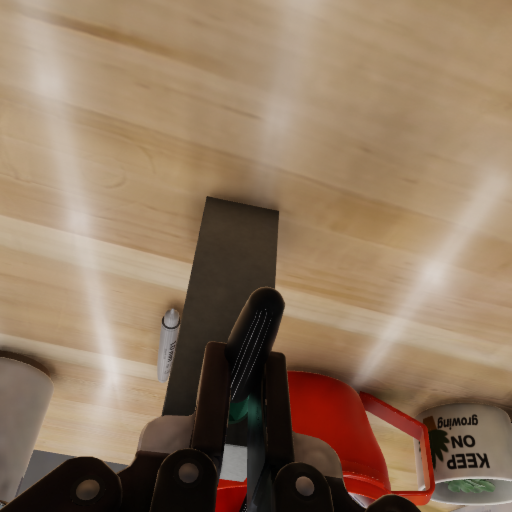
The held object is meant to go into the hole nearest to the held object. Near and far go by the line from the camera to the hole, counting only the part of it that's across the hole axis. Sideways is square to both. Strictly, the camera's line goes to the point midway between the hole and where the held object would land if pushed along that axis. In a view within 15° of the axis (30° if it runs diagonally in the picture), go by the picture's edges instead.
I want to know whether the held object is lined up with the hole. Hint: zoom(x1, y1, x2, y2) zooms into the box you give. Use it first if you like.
zoom(150, 300, 300, 450)
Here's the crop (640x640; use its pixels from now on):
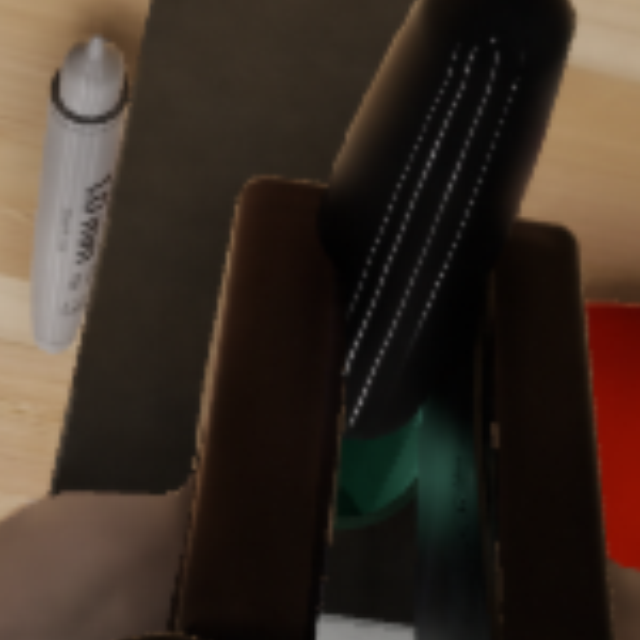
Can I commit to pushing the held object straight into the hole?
Yes. It's lined up and straight, so guide it straight in.
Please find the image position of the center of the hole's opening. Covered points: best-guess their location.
[340, 417]
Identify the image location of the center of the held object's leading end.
[356, 362]
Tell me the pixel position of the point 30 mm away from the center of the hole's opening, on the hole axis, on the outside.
[415, 241]
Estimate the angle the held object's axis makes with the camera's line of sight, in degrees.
25
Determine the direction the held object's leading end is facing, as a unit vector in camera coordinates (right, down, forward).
[-0.21, 0.62, 0.75]
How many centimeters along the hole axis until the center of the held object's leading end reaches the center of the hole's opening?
1.03 cm
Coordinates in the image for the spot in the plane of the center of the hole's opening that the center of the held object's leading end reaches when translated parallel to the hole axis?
[333, 416]
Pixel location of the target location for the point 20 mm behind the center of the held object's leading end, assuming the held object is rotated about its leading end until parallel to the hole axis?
[408, 237]
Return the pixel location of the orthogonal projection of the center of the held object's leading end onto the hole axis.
[363, 363]
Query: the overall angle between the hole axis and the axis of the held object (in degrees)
0
